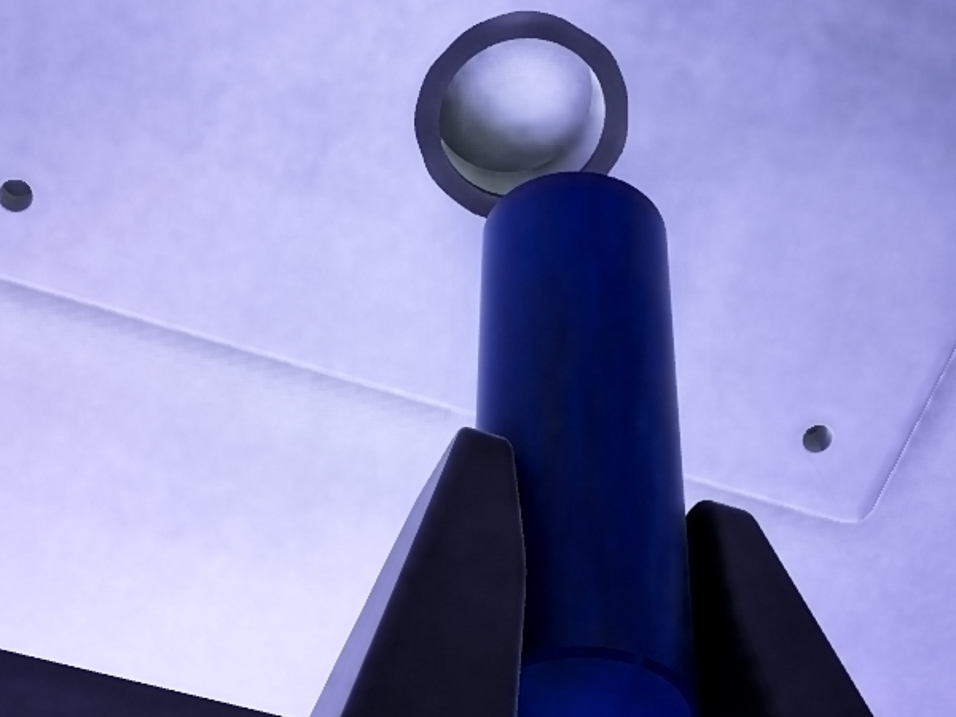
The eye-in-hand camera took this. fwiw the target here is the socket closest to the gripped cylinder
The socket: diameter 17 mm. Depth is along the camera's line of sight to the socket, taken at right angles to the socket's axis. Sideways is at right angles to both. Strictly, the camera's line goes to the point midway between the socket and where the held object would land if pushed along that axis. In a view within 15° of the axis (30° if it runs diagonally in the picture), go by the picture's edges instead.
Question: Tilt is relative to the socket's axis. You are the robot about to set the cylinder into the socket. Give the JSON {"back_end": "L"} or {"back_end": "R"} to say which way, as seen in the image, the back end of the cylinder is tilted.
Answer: {"back_end": "L"}
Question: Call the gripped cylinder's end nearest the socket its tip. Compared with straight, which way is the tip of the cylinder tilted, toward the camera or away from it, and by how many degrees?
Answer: Toward the camera, 15°
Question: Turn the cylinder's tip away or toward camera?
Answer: away
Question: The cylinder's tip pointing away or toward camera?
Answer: toward
